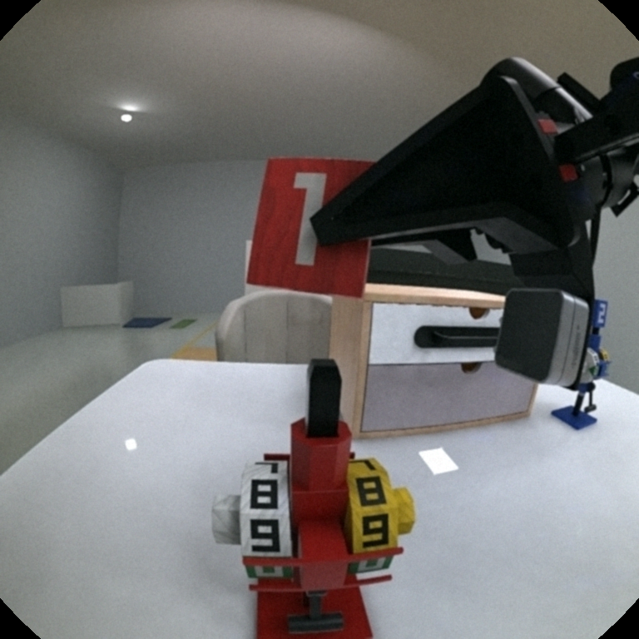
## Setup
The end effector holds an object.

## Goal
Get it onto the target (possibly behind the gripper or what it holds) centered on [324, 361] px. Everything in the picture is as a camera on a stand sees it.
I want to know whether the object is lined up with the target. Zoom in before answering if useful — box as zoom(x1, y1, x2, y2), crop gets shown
zoom(200, 200, 400, 400)
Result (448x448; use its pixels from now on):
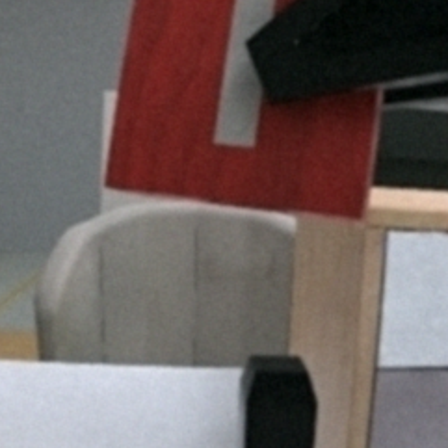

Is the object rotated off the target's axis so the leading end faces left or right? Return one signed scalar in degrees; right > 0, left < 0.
-5.2

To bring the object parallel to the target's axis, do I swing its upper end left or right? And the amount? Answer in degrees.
left, 5.2°

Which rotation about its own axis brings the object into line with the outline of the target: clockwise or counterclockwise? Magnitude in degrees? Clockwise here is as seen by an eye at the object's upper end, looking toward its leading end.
counterclockwise, 12.8°

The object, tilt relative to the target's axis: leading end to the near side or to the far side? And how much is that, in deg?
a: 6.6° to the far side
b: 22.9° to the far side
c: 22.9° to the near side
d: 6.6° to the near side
d

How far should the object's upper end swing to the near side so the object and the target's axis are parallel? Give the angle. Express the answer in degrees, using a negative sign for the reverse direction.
6.6
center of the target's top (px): (278, 362)
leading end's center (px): (240, 206)
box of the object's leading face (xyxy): [102, 187, 366, 224]
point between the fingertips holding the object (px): (248, 77)
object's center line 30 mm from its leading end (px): (265, 27)
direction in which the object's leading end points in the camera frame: [-0.13, 0.99, 0.05]
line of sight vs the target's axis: 72.1°
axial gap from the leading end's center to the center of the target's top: 25.7 mm
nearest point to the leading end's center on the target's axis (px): (285, 208)
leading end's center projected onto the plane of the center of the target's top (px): (234, 359)
